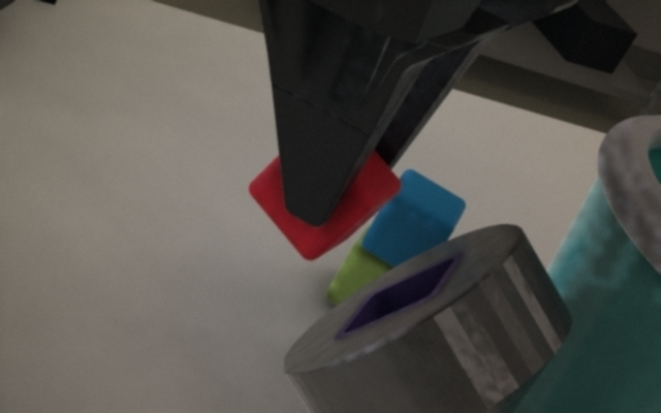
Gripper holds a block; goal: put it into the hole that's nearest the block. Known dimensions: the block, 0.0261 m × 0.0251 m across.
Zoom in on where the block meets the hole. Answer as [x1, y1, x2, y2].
[290, 130, 540, 380]
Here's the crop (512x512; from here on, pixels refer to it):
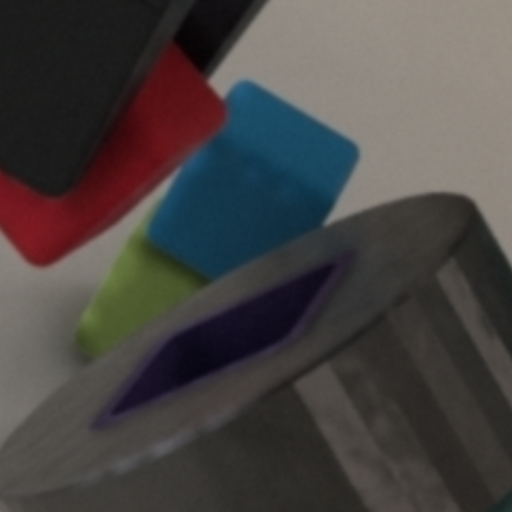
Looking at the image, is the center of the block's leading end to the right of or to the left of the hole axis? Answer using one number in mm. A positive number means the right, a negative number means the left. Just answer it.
0
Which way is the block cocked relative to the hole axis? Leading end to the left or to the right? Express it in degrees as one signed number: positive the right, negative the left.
9
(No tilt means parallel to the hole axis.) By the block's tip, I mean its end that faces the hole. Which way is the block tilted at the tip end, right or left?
Right
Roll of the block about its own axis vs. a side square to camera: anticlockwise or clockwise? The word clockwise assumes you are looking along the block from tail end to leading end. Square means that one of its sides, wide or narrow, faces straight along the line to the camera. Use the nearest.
Clockwise
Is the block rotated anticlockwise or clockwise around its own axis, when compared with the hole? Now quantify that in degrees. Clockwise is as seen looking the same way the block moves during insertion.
1 deg anticlockwise
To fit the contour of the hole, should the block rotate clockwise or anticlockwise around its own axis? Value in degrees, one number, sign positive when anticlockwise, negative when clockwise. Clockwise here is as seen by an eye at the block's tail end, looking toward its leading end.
-1
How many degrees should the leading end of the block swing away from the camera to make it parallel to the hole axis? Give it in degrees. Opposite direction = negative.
13
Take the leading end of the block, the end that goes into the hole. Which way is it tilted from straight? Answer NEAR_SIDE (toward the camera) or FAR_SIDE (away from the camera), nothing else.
NEAR_SIDE
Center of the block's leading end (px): x=138, y=195
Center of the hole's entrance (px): x=224, y=338
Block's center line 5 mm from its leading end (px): x=113, y=166
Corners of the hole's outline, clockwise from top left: x=170, y=336, x=341, y=258, x=285, y=340, x=104, y=421
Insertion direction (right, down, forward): [0.51, 0.85, 0.13]
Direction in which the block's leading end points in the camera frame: [0.64, 0.76, -0.10]
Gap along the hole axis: 22 mm
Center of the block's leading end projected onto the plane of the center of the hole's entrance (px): x=223, y=338
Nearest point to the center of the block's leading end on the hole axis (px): x=139, y=195
